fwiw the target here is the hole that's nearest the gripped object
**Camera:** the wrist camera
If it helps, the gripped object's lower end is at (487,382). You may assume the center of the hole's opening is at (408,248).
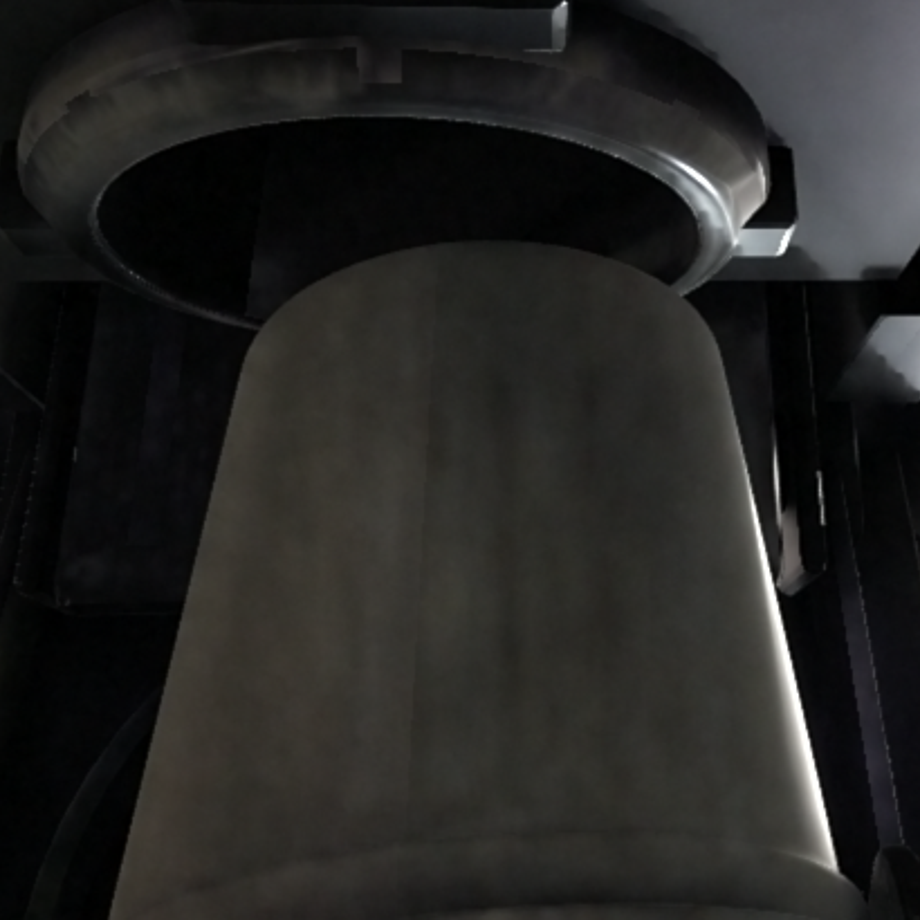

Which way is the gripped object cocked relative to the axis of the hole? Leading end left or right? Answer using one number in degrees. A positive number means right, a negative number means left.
-1

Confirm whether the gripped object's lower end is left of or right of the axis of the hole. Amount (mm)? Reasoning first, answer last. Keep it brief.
Leading end at (487,382), hole at (408,248)
Gap along the axis ≈ 9.7 mm
Pushed straight in, it lands at (490,266)
Its miss has a component of 82.5 px right
Scale that way ≈ 12.55 px/mm
Offset = 82.5 / 12.55 = 6.6 mm
So: 6.6 mm right

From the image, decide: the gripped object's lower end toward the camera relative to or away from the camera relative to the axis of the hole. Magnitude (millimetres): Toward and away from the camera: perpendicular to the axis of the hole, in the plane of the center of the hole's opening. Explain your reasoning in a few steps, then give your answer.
Leading end at (487,382), hole at (408,248)
Gap along the axis ≈ 9.7 mm
Pushed straight in, it lands at (490,266)
Its miss has a component of 15.8 px away from the camera
Scale that way ≈ 4.44 px/mm
Offset = 15.8 / 4.44 = 3.6 mm
So: 3.6 mm away

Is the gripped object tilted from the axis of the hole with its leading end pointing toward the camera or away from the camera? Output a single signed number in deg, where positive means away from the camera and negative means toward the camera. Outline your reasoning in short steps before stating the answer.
If it were straight, the gripped object would be seen about 74° from end-on
It's seen about 57° from end-on
Its back end leans 74 - 57 = 17° toward the camera, so its leading end points away from the camera
So: 17
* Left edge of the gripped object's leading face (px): (242,382)
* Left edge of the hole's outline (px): (100,242)
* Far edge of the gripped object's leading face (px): (478,499)
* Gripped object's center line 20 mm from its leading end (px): (486,628)
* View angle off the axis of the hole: 69°
